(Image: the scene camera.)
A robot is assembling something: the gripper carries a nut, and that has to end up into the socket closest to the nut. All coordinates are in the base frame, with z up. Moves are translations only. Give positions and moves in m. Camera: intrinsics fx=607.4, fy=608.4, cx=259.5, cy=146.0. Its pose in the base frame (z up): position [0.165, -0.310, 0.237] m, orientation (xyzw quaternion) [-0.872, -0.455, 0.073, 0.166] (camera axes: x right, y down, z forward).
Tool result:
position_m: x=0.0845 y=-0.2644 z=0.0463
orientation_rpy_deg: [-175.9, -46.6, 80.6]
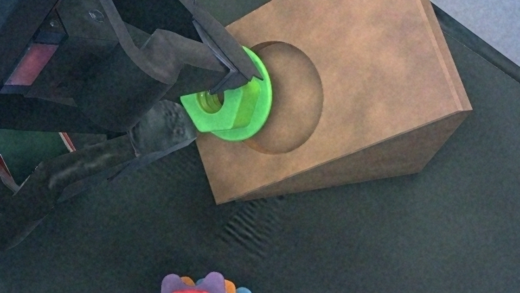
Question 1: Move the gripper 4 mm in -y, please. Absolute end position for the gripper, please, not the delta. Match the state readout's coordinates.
x=0.0845 y=-0.2684 z=0.0463

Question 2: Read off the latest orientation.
[-175.9, -46.6, 80.6]
